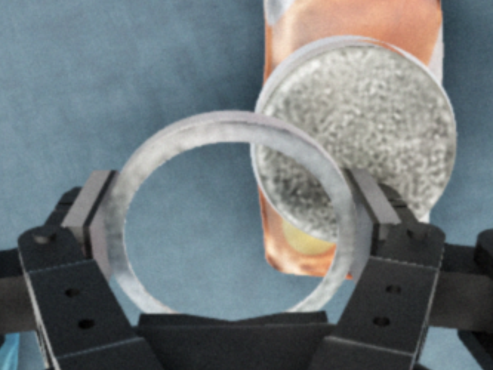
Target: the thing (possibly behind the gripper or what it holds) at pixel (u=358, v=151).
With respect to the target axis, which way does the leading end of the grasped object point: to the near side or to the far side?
near side
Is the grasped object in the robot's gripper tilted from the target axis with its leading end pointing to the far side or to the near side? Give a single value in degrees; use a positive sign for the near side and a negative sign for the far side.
6
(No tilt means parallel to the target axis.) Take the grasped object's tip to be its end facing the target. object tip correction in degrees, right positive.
5
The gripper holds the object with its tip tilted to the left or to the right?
The tip is tilted to the left.
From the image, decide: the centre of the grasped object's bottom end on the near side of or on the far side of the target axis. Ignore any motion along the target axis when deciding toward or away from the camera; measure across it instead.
far side
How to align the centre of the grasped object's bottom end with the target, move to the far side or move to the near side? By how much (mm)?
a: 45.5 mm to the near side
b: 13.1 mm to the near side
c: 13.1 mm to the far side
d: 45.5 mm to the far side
b
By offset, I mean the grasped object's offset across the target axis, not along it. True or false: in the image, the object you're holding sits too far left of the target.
True
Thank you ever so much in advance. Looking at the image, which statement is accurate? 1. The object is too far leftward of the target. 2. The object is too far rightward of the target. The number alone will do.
1
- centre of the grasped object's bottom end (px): (230, 228)
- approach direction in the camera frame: [0.11, -0.20, 0.97]
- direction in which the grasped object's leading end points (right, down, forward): [0.02, -0.29, 0.96]
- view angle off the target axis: 17 degrees
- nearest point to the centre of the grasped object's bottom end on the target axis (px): (365, 165)
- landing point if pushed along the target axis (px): (234, 209)
